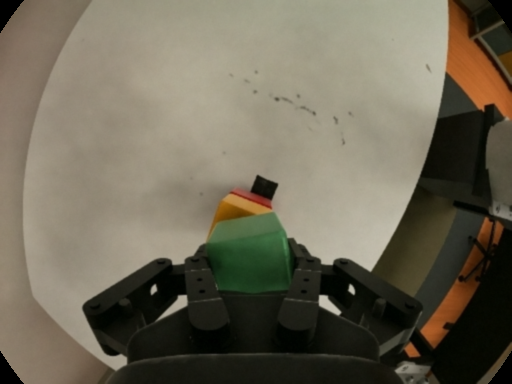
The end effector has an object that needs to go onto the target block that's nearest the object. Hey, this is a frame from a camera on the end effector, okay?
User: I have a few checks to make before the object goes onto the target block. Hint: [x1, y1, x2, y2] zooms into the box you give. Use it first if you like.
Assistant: [200, 160, 360, 320]
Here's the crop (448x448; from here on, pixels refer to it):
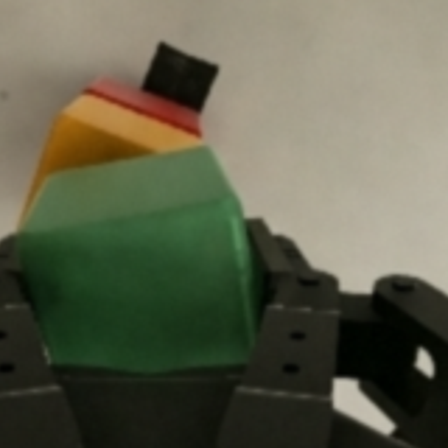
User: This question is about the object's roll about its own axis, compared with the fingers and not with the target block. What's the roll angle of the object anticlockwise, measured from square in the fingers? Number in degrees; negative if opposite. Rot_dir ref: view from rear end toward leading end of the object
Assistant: 11
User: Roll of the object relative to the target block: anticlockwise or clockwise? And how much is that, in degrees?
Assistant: 32° anticlockwise
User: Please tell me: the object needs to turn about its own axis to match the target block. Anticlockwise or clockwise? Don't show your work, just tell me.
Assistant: Clockwise
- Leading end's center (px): (144, 235)
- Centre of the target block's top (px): (103, 214)
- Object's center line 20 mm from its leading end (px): (145, 265)
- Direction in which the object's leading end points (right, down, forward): [-0.03, -0.15, 0.99]
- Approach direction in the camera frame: [0.05, -0.13, 0.99]
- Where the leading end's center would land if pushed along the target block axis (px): (146, 226)
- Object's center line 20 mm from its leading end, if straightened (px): (138, 264)
